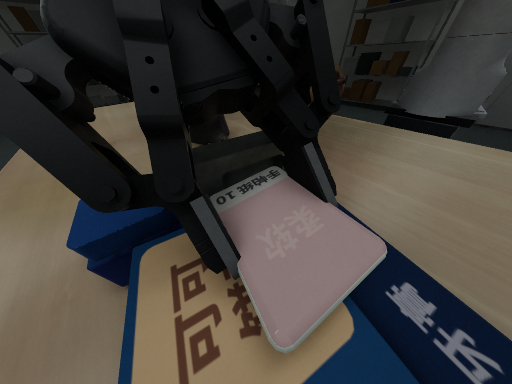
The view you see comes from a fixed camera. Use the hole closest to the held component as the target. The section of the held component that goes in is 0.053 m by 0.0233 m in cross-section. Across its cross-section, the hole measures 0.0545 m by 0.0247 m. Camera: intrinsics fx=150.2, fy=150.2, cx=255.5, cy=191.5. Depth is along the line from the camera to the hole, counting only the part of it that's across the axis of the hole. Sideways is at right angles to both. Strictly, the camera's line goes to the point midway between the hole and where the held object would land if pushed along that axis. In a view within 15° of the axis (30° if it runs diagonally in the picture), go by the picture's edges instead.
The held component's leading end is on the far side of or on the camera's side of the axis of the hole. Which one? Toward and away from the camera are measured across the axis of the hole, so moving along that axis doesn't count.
Camera's side
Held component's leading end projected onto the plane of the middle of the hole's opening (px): (237, 180)
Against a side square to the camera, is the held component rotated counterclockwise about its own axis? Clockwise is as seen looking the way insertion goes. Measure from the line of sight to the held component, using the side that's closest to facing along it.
No
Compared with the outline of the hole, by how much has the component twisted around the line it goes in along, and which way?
Anticlockwise, 7°.
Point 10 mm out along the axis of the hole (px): (262, 182)
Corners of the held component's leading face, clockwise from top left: (207, 195), (273, 163), (275, 185), (218, 215)
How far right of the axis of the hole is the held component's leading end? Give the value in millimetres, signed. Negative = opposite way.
-12.6
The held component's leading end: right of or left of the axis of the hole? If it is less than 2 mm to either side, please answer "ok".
Left
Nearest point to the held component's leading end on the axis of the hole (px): (264, 184)
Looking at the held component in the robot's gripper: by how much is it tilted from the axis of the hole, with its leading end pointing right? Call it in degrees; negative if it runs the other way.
1
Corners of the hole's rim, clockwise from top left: (220, 173), (283, 152), (281, 177), (226, 199)
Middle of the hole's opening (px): (255, 175)
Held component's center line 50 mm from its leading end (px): (292, 248)
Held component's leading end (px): (245, 189)
